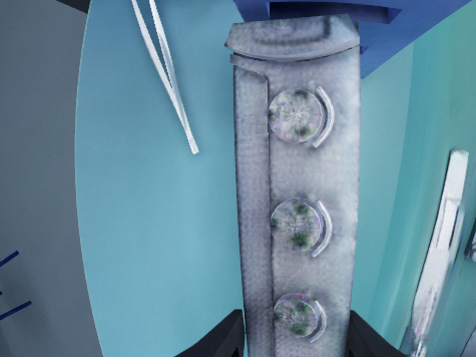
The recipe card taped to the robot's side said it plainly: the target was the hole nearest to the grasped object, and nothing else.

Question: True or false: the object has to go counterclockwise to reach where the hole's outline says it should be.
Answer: False.

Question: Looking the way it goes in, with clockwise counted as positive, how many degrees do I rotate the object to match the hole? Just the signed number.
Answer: +11

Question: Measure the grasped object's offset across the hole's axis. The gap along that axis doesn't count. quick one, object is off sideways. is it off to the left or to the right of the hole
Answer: to the left

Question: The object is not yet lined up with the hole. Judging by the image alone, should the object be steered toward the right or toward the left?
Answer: Toward the right

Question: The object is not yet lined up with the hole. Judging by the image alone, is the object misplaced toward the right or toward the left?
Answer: Toward the left

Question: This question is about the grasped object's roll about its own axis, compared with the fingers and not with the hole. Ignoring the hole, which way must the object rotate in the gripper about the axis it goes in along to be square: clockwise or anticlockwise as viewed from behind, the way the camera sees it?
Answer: clockwise

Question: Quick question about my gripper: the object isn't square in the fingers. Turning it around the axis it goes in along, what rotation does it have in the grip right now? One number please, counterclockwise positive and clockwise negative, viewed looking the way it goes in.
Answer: 11°

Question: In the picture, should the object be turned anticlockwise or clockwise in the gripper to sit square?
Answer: clockwise
